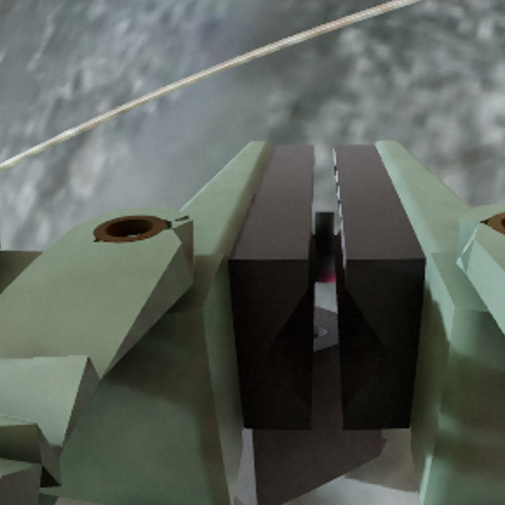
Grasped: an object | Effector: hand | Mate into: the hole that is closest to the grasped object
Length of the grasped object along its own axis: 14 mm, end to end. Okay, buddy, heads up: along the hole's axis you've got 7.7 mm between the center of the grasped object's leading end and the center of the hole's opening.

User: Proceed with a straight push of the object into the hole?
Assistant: No. Swing the object's tail end 6.6° towards the camera, pivoting on its leading end. Move the object 3.3 mm left and 6.7 mm towards the camera. Then push it straight in.

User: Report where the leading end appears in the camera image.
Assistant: (324,282)

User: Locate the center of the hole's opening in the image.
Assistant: (307,331)

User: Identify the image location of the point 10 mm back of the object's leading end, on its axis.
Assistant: (324,230)

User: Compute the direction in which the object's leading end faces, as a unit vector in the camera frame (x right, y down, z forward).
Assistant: [0.00, 1.00, -0.02]

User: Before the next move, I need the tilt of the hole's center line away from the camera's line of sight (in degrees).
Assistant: 70.1°

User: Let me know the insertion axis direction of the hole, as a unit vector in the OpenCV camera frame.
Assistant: [0.02, 1.00, 0.09]

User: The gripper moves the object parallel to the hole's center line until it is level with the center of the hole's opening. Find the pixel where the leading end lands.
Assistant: (324,320)
